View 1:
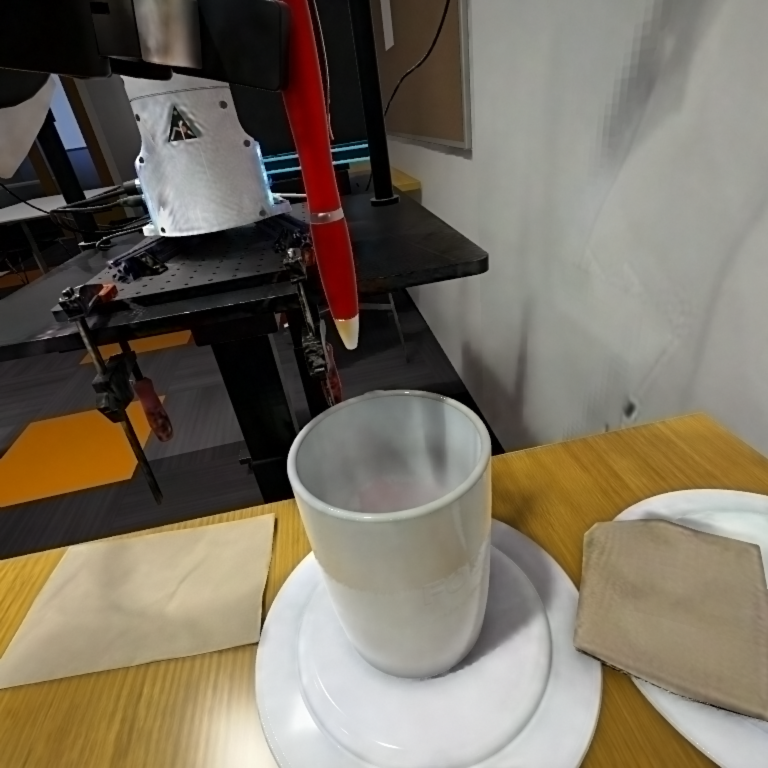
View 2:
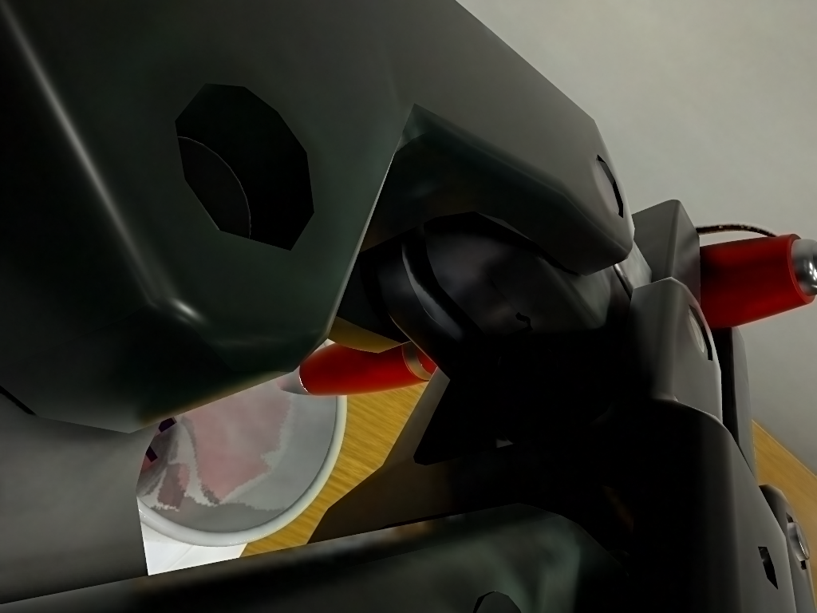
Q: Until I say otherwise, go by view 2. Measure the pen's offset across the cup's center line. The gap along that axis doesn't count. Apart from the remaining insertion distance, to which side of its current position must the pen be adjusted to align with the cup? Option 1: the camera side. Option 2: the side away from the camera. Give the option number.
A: 2
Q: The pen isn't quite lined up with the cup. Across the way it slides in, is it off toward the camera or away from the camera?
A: toward
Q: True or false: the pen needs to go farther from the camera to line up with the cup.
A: True
